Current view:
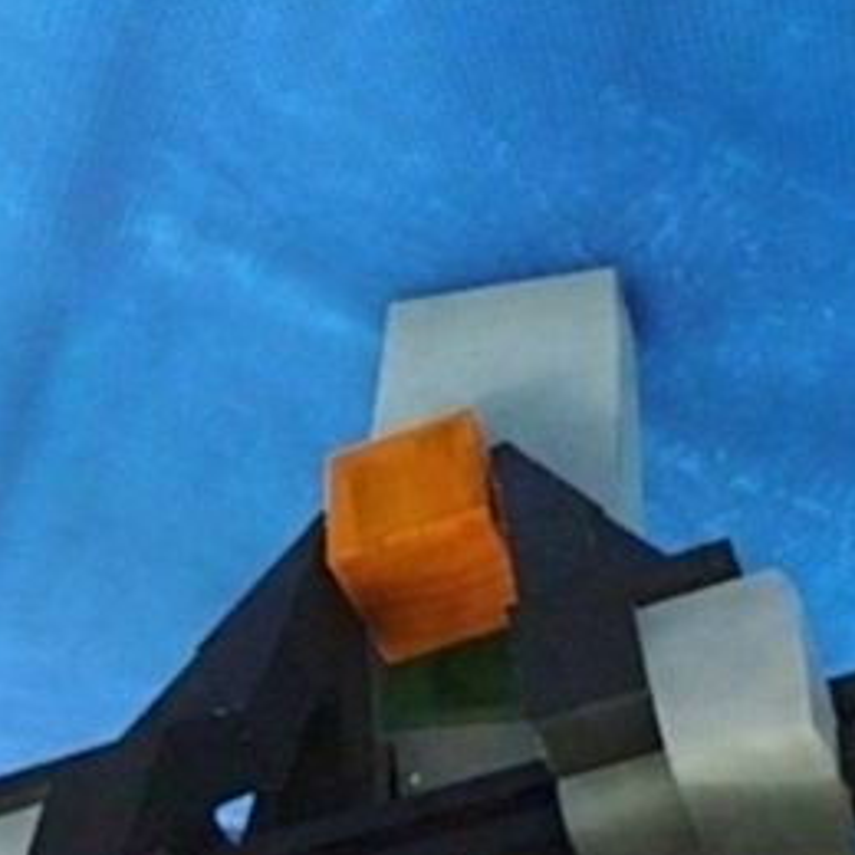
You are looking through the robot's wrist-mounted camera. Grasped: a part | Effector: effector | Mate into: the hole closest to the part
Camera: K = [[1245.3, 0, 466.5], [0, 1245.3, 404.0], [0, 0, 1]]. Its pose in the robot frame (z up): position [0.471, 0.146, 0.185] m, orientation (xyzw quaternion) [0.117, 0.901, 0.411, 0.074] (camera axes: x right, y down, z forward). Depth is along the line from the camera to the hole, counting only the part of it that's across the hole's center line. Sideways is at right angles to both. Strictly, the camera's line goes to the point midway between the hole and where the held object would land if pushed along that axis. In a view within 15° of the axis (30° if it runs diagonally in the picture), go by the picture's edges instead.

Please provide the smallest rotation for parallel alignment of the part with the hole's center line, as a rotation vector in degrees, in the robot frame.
[-9, 0, -4]
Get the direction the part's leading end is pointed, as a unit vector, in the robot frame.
[-0.07, 0.98, 0.16]
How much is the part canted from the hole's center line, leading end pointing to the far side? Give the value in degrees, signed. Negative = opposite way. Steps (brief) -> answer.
Leading end at (457, 585)
20 mm back along its center line: (413, 501)
If it were straight, that would be at (420, 515)
The difference has a component of 17.9 px to the far side
At about 4.97 px/mm, that's 17.9 / 4.97 = 3.6 mm
Its rear end leans asin(3.6 / 20) = 10° that way, so its leading end points to the near side
Answer: -10
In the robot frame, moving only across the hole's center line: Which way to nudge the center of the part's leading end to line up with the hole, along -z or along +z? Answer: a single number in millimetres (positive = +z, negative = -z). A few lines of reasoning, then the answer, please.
Move right ≈ -0.1 mm, along [-0.90, 0.00, -0.43]
Move to the far side ≈ -7.7 mm, along [0.43, 0.00, -0.90]
z: -0.1 × -0.43 + -7.7 × -0.9 = 7.0 mm
Answer: 7.0
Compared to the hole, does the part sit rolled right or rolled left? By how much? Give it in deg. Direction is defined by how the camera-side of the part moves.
Right, 12°
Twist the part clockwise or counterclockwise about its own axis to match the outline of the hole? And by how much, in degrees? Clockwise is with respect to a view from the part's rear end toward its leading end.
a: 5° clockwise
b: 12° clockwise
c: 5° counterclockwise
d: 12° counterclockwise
b
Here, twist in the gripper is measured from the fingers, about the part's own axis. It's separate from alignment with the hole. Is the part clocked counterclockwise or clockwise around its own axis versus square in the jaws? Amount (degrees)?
Counterclockwise, 1°
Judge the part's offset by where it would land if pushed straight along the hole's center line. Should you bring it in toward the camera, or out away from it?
In toward the camera
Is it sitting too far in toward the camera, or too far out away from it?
Too far out away from it
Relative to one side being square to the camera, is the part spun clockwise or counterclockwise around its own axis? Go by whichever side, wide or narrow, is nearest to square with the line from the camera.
Clockwise
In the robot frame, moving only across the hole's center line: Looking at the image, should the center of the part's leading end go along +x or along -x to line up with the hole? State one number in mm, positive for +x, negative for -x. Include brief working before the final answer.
Move right ≈ -0.1 mm, along [-0.90, 0.00, -0.43]
Move to the far side ≈ -7.7 mm, along [0.43, 0.00, -0.90]
x: -0.1 × -0.9 + -7.7 × 0.43 = -3.2 mm
Answer: -3.2
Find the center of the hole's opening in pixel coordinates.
(481, 633)
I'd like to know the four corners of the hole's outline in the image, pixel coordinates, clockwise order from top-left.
(411, 573), (561, 557), (560, 700), (397, 713)
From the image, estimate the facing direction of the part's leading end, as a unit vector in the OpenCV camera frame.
[0.33, 0.74, 0.59]
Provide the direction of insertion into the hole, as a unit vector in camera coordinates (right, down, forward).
[0.27, 0.63, 0.72]
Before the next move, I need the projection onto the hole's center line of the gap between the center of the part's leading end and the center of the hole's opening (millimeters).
4.3 mm
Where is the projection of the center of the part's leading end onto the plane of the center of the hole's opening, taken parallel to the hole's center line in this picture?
(464, 598)
